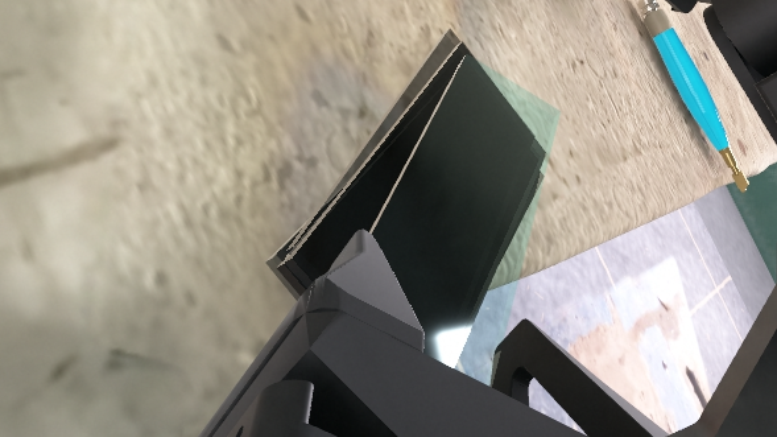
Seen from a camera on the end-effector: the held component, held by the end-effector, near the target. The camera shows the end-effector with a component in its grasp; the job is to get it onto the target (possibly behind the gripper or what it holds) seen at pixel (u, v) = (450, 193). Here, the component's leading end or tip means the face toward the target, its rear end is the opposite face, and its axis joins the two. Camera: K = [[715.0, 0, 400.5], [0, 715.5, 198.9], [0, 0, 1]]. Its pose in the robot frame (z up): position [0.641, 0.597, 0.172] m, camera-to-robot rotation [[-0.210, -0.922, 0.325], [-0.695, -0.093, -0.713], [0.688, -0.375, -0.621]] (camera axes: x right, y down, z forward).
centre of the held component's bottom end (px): [471, 186]
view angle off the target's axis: 55 degrees
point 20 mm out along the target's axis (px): [493, 171]
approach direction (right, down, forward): [-0.69, 0.38, 0.62]
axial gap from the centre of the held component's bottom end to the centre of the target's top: 13.0 mm
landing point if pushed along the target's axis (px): [444, 200]

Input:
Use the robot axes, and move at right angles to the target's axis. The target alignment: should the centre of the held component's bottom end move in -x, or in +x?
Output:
+x

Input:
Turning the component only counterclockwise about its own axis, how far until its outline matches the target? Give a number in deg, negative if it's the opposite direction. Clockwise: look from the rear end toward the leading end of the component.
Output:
-4

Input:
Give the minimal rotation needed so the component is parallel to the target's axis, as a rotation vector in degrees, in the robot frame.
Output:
[8, -12, 0]

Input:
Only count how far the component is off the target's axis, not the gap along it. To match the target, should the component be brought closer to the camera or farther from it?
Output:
Farther

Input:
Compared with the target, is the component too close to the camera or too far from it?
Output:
Too close

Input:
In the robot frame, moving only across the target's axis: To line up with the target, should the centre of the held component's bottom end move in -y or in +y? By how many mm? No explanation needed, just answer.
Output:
4.8 mm -y

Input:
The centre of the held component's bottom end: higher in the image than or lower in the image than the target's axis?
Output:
lower

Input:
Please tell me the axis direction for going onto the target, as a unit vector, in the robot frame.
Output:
[0.00, 0.00, -1.00]

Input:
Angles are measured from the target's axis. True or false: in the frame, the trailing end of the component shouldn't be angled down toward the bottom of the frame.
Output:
False

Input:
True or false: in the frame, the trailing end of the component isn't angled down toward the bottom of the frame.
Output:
True

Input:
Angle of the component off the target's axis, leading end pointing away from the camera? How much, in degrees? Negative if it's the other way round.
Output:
3

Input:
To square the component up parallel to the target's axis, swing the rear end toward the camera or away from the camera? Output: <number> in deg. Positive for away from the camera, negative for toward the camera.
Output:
3
